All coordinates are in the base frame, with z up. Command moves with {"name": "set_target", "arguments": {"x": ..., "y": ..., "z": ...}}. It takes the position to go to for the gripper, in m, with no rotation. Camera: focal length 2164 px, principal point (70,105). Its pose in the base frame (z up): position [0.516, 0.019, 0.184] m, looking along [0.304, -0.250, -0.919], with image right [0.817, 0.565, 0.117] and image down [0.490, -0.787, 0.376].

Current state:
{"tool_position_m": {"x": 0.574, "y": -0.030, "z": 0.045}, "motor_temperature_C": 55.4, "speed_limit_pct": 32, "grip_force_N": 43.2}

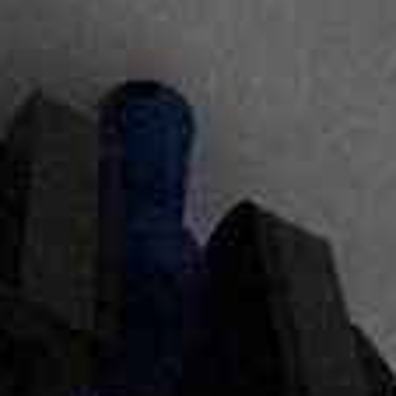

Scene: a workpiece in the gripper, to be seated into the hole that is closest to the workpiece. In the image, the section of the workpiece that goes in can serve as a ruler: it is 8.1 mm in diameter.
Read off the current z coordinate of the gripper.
0.045 m
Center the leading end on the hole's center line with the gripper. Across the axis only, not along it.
{"name": "set_target", "arguments": {"x": 0.574, "y": -0.030, "z": 0.045}}
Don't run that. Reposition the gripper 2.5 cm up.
{"name": "set_target", "arguments": {"x": 0.574, "y": -0.030, "z": 0.070}}
